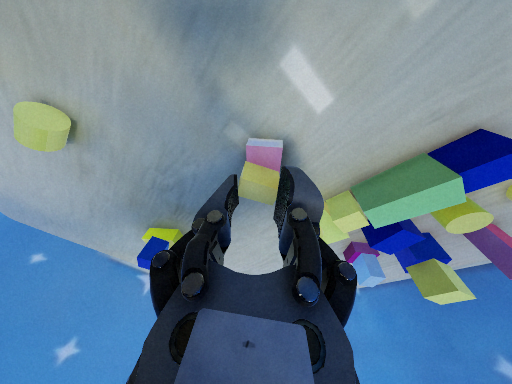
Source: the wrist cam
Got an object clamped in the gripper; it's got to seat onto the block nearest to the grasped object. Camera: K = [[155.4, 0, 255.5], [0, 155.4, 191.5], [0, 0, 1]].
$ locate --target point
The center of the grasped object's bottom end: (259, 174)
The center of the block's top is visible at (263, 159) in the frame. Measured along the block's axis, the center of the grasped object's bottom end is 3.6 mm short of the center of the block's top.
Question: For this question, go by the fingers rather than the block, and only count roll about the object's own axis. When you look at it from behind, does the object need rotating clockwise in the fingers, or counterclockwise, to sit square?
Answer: counterclockwise

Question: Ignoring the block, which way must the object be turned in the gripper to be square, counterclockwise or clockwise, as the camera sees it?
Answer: It must be turned counterclockwise in the gripper.

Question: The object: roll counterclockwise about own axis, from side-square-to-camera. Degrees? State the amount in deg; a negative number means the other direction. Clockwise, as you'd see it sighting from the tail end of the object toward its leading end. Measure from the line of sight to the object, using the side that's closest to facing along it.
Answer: -17

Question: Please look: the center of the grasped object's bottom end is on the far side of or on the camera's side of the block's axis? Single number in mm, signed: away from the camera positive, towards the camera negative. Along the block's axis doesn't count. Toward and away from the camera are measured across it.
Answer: 12.8

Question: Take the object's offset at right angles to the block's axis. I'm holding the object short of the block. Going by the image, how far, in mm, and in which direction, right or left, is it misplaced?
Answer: 1.6 mm, left

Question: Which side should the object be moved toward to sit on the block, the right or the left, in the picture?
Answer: right

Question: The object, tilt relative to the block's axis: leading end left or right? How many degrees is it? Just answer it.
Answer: 4° left

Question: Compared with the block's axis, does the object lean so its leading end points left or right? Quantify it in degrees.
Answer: 4° left

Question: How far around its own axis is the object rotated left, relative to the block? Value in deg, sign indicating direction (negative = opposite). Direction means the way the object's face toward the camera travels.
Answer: -18

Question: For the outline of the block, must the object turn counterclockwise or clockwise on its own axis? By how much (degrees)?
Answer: 18° counterclockwise
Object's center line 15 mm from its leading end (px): (258, 184)
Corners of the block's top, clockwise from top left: (246, 145), (283, 147), (279, 173), (246, 170)
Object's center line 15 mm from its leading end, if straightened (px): (257, 184)
